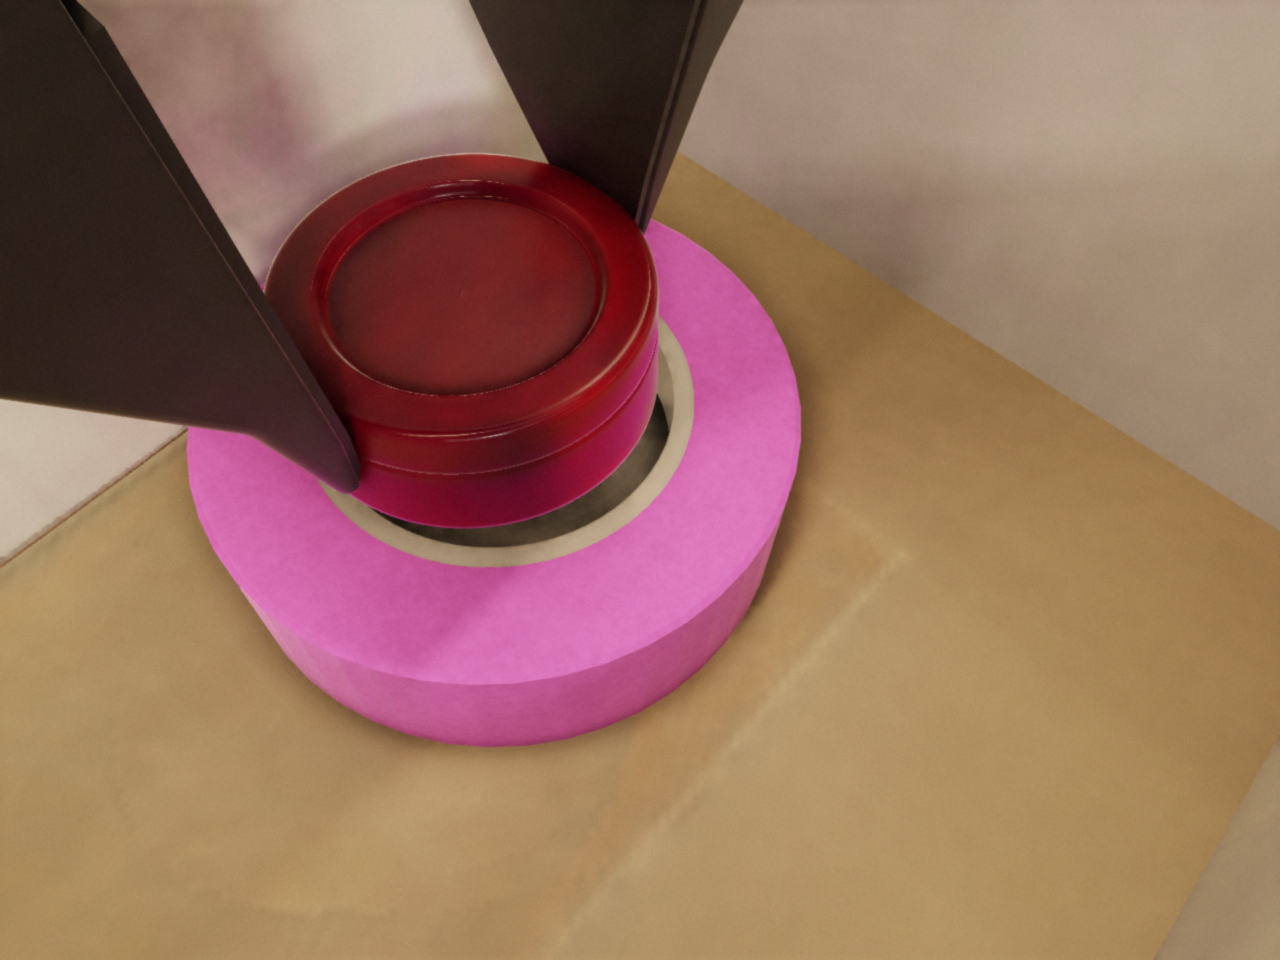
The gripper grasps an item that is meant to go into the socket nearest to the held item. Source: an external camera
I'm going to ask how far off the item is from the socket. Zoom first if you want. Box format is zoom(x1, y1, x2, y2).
zoom(120, 60, 750, 690)
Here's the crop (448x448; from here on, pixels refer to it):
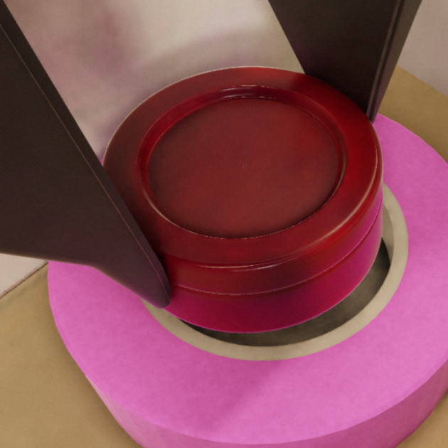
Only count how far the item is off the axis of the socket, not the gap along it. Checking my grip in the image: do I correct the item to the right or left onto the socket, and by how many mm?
Right, 2.3 mm
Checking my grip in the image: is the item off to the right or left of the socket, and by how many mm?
Left, 2.3 mm
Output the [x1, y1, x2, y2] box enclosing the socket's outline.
[144, 147, 393, 346]
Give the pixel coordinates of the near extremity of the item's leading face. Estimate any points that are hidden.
[270, 332]
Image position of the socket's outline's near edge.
[286, 344]
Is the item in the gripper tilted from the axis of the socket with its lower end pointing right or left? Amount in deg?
Right, 1 degree
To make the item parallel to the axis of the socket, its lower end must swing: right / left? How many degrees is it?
Left, 1 degree
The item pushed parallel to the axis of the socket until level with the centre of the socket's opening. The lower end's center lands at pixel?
[259, 247]
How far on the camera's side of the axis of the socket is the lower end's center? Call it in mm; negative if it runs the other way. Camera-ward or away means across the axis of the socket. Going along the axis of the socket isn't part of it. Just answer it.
2.0
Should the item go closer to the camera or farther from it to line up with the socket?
Farther
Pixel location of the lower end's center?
[255, 224]
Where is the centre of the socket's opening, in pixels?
[270, 237]
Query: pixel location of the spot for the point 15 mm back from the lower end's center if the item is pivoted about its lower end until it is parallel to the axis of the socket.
[246, 164]
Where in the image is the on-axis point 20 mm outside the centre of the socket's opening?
[260, 162]
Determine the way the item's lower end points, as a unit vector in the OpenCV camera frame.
[-0.02, 0.54, 0.84]
